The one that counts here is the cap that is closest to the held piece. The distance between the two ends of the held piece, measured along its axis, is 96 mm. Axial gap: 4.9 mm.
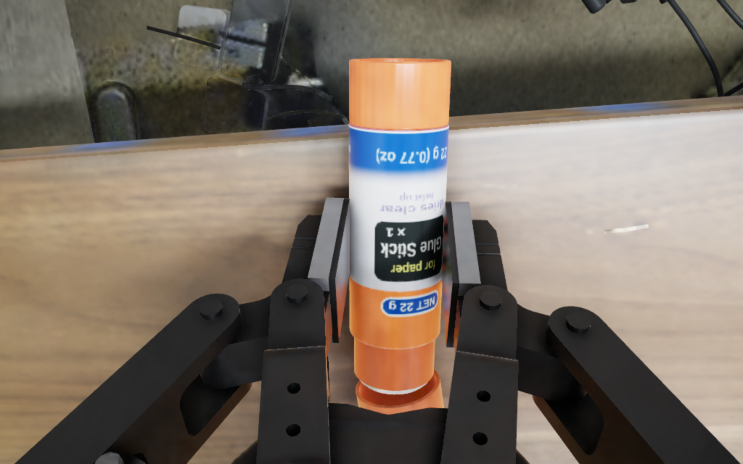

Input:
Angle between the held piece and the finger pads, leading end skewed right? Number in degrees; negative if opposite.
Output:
0.4

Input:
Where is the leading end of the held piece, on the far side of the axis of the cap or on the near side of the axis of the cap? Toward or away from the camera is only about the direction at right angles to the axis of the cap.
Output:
near side

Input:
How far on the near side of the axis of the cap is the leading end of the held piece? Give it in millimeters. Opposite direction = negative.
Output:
3.8

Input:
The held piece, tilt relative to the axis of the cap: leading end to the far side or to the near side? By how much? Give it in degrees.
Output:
1.0° to the far side

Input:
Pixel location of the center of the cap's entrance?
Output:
(397, 383)

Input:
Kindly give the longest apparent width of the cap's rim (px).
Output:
78

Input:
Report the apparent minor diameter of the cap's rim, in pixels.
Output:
41

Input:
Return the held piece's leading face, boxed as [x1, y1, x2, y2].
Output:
[357, 358, 430, 396]

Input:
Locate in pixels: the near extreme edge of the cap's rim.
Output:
(401, 404)

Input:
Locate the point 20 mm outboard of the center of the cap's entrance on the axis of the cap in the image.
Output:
(388, 327)

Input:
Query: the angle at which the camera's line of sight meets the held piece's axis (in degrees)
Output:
59.2

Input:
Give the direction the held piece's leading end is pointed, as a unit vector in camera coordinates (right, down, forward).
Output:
[-0.01, 0.95, 0.30]

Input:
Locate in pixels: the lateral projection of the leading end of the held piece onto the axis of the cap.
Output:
(395, 369)

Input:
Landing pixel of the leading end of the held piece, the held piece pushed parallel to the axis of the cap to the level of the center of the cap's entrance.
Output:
(396, 389)
